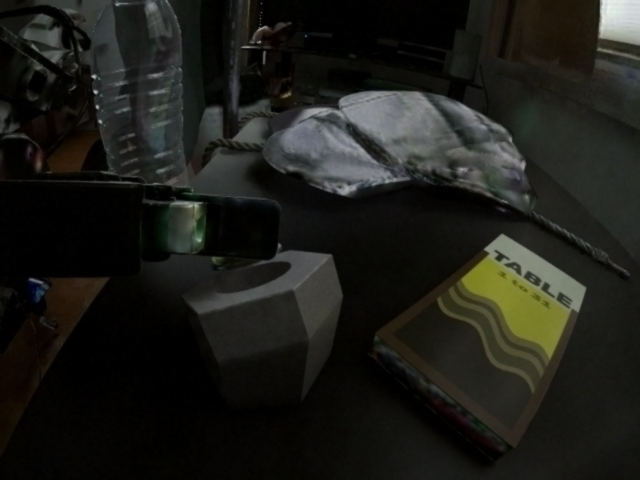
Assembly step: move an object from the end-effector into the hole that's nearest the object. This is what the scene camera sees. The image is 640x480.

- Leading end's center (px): (246, 258)
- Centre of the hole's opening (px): (252, 276)
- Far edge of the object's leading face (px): (244, 252)
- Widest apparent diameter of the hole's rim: 81 px
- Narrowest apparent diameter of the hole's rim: 21 px
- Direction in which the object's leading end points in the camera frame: [0.23, 0.95, 0.20]
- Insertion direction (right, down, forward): [0.26, 0.94, 0.21]
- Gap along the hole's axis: 7.4 mm
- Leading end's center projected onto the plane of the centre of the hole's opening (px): (252, 274)
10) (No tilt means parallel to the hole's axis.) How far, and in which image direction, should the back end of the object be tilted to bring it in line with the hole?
1.5° to the left
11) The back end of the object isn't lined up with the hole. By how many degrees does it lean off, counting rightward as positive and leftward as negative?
+1.5°
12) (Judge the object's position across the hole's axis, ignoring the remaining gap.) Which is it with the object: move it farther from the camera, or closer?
Move it closer to the camera, 2.9 mm.
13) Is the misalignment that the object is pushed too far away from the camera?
Yes
